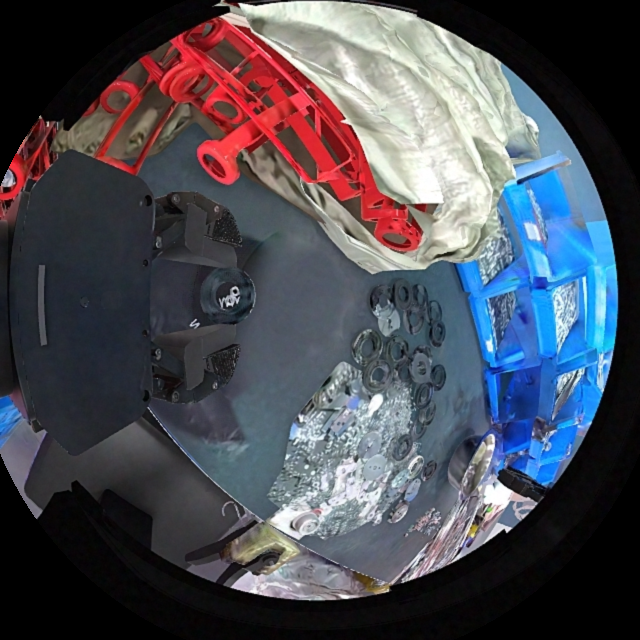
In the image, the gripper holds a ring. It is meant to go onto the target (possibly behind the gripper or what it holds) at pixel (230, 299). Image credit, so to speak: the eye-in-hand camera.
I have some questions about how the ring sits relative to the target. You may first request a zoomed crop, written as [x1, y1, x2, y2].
[170, 260, 270, 360]
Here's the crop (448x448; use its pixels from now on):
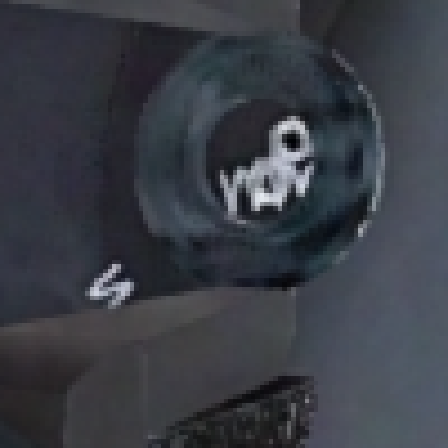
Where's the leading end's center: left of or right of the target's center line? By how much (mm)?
Left, 5.3 mm
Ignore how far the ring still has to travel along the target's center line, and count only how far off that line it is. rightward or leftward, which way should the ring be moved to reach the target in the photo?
rightward
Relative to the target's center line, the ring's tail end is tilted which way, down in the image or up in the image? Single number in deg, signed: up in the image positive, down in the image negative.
-6
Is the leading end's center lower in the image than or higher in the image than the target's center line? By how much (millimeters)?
Higher, 0.5 mm
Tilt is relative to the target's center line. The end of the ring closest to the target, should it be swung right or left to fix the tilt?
It should be swung left.
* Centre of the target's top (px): (270, 178)
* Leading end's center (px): (261, 160)
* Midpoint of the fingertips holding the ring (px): (284, 160)
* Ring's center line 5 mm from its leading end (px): (252, 159)
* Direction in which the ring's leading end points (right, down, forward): [-0.04, -0.08, 1.00]
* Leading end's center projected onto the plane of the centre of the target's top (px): (245, 175)
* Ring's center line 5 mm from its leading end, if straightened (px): (264, 157)
